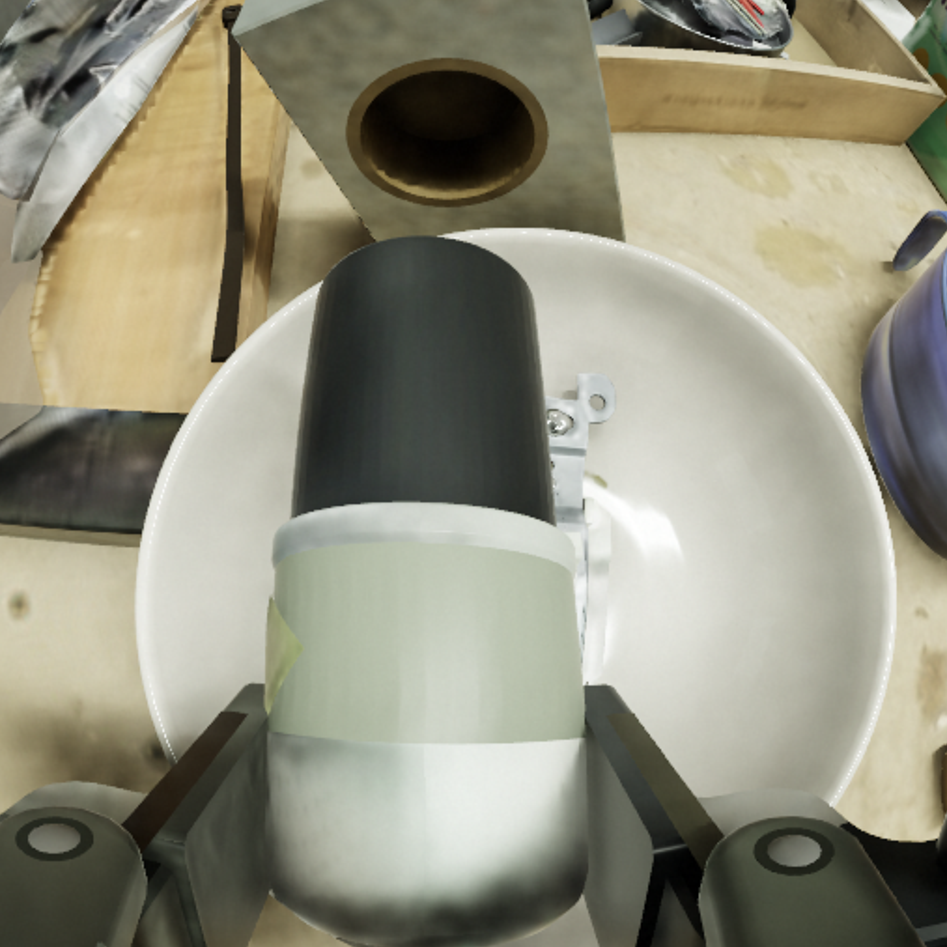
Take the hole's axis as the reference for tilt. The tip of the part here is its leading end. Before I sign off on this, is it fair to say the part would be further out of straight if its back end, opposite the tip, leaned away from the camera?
No
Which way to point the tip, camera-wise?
Toward the camera.
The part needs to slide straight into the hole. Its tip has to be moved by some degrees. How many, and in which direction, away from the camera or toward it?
5.3 degrees, toward the camera.
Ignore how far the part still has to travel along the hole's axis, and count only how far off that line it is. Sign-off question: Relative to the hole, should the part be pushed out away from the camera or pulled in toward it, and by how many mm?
Out away from the camera, 3 mm
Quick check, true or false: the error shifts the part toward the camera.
True
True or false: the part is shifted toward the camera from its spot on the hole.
True
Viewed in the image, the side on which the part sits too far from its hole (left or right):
Left
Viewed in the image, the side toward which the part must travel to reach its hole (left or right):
Right
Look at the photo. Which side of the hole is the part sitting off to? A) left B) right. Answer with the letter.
A
